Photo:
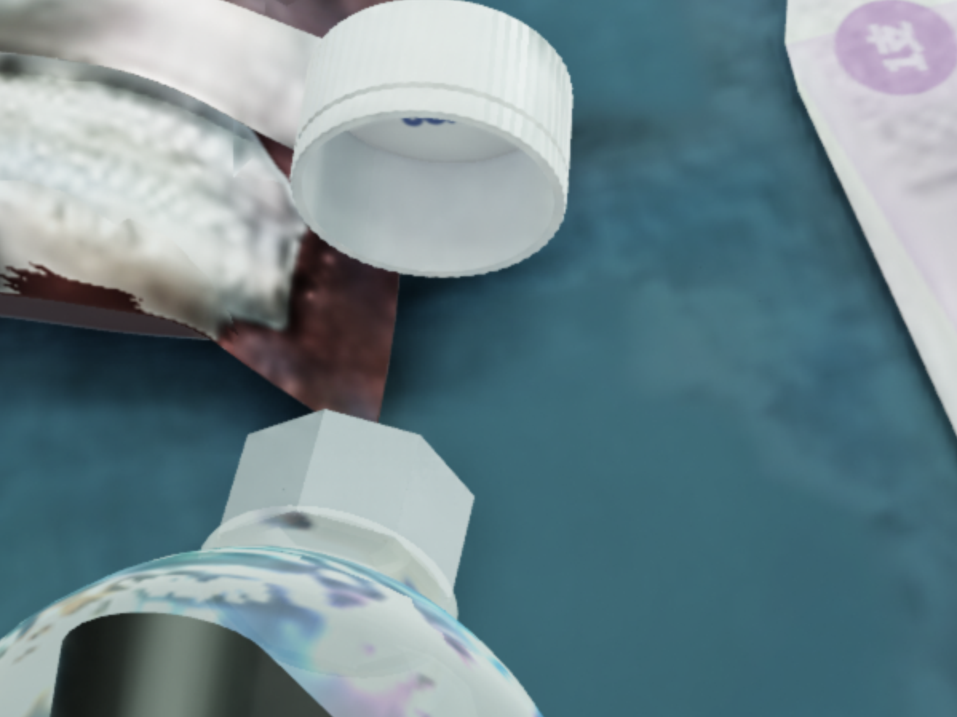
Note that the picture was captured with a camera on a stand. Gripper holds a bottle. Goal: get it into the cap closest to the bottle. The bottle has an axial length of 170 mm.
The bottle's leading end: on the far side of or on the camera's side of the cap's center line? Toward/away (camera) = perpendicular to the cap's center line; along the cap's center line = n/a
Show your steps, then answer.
Leading end at (352, 494), cap at (427, 196)
Gap along the axis ≈ 42.6 mm
Pushed straight in, it lands at (393, 159)
Its miss has a component of 32.7 px towards the camera
Scale that way ≈ 5.61 px/mm
Offset = 32.7 / 5.61 = 5.8 mm
=> camera's side
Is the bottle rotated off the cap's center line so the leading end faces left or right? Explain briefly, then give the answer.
Leading end at (352, 494)
20 mm back along its center line: (310, 652)
If it were straight, that would be at (331, 671)
The difference has a component of 22.9 px left
At about 10.46 px/mm, that's 22.9 / 10.46 = 2.2 mm
Its tail end leans asin(2.2 / 20) = 6° that way, so its leading end points right
=> right
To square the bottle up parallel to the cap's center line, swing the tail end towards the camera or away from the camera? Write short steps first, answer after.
If it were straight, the bottle would be seen about 58° from end-on
It's seen about 51° from end-on
Its tail end leans 58 - 51 = 7° towards the camera, so its leading end points away from the camera
=> away
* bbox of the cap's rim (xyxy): [302, 117, 553, 271]
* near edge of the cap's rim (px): (437, 118)
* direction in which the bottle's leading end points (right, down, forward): [0.22, -0.68, 0.70]
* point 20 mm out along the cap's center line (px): (410, 346)
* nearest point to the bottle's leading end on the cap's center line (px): (390, 530)
